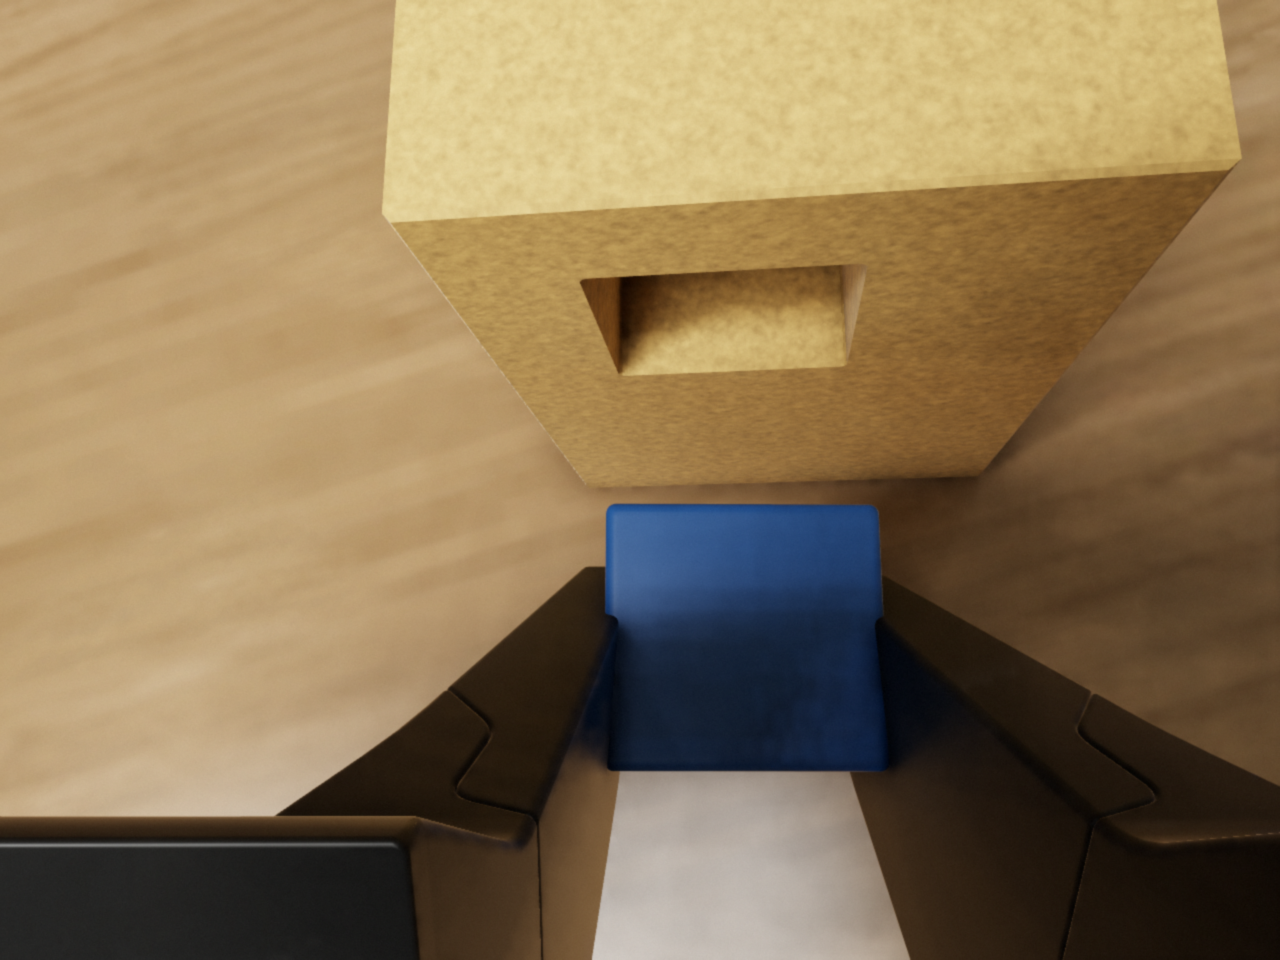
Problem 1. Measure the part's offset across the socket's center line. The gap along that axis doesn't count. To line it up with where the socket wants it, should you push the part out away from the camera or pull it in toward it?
Pull in
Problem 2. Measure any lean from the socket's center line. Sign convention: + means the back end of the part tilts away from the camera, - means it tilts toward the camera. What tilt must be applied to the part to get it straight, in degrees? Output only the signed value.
-2
